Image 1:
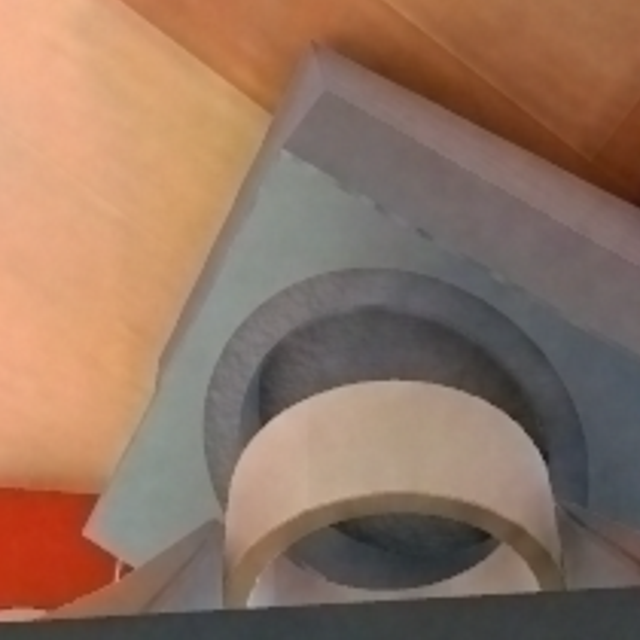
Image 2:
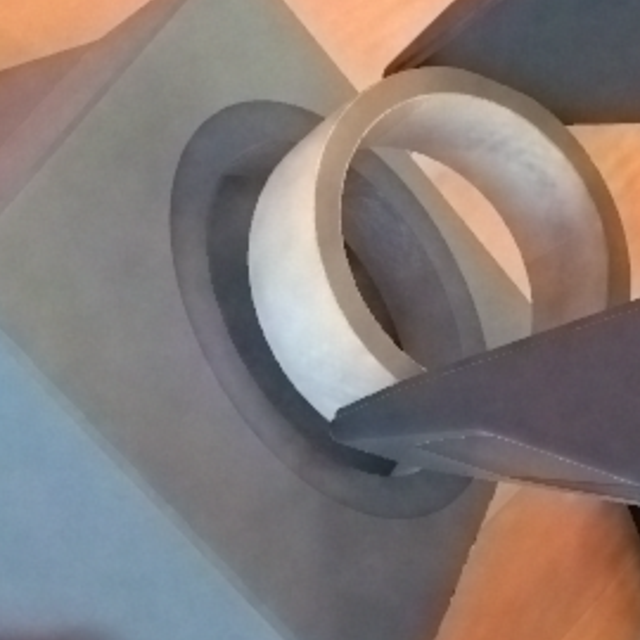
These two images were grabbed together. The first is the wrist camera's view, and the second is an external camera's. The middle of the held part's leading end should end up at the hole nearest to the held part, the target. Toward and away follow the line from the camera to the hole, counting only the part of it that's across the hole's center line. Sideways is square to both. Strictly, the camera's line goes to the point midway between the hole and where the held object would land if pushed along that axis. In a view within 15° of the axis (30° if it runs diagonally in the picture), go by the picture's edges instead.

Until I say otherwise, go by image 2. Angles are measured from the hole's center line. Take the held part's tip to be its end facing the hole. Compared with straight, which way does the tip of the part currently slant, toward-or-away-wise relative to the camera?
Away from the camera
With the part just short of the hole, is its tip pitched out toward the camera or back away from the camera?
Back away from the camera
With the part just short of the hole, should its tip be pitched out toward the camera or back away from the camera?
Out toward the camera
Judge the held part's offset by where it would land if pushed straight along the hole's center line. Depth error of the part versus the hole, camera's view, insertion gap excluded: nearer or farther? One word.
nearer
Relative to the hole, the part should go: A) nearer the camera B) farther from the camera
B
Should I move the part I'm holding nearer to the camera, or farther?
I should move it farther.
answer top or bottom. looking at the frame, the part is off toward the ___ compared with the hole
bottom
